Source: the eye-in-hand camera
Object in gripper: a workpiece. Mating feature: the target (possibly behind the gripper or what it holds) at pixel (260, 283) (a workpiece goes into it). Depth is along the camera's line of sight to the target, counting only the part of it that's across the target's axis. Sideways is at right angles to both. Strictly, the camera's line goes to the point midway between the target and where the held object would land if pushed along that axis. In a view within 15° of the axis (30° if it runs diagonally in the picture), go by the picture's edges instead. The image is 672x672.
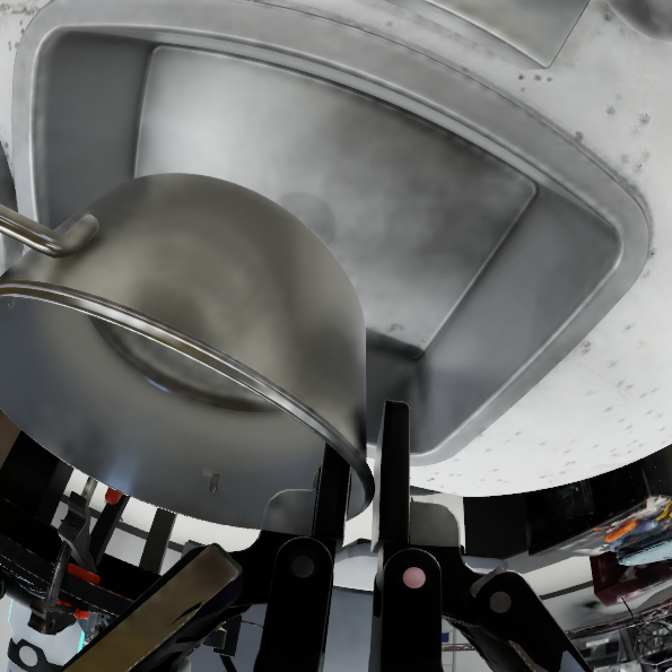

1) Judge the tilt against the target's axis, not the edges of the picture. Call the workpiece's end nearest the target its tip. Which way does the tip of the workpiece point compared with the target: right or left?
Left

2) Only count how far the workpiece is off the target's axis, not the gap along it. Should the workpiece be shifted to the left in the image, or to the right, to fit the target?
It should be shifted to the right.

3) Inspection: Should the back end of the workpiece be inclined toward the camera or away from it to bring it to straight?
The back end should be inclined 3.7° toward the camera.

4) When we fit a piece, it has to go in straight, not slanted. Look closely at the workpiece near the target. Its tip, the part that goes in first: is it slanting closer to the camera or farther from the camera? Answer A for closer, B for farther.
A

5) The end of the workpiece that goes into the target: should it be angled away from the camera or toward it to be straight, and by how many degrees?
Away from the camera, 3.7°

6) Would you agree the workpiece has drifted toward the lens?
No

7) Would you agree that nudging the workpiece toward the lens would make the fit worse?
No

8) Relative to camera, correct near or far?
Near
